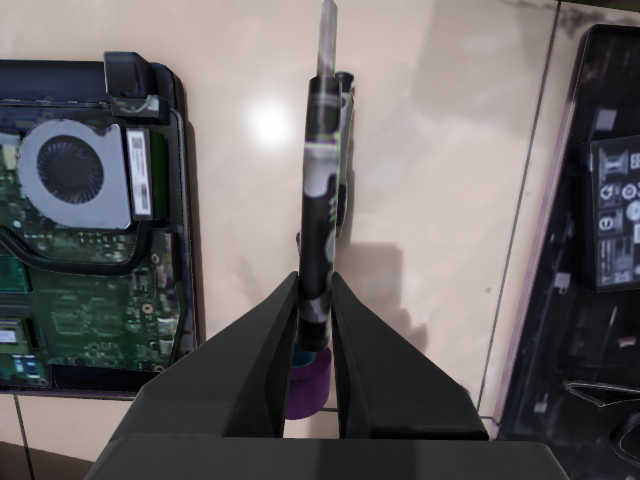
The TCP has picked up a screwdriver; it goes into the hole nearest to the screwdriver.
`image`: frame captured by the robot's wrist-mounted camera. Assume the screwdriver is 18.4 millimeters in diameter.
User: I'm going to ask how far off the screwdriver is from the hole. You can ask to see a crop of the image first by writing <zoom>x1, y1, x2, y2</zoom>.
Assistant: <zoom>220, 200, 430, 410</zoom>
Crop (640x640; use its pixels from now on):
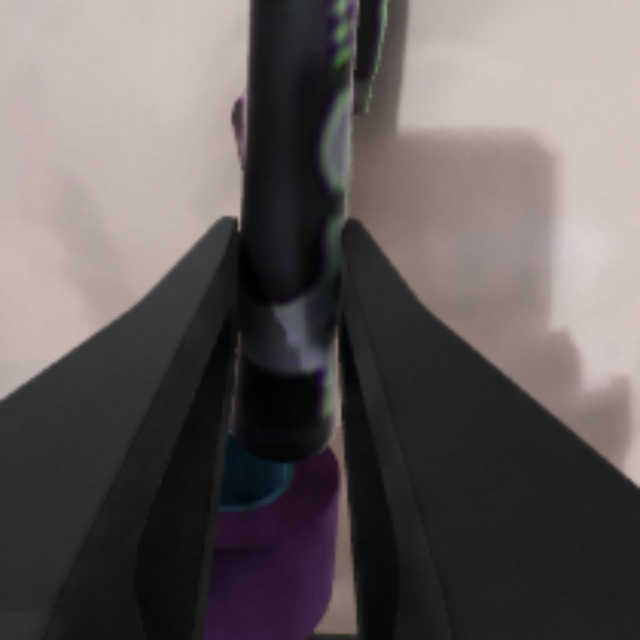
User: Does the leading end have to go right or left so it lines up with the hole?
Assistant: left
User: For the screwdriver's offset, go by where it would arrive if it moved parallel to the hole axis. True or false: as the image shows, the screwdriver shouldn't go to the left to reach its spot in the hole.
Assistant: False
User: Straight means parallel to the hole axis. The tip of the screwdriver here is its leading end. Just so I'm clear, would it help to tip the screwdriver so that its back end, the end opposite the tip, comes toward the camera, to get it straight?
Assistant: No
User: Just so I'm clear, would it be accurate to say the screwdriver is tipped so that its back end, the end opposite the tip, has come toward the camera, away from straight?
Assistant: Yes
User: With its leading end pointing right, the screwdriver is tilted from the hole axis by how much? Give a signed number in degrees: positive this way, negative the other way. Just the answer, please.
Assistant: 0.8
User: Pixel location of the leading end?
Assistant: (283, 428)
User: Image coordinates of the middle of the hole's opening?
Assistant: (232, 466)
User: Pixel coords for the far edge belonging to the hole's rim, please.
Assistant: (235, 432)
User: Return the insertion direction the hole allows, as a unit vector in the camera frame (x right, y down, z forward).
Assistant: [-0.05, 0.98, 0.17]
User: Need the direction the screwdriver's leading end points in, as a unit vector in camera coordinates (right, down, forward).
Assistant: [-0.05, 0.95, 0.32]
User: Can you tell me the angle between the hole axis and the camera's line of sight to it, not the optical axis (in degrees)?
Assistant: 53.7°
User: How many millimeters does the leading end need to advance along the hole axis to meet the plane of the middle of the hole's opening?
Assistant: 8 mm
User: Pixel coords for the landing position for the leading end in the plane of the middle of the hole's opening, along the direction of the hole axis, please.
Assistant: (281, 471)
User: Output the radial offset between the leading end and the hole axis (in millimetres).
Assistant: 9 mm
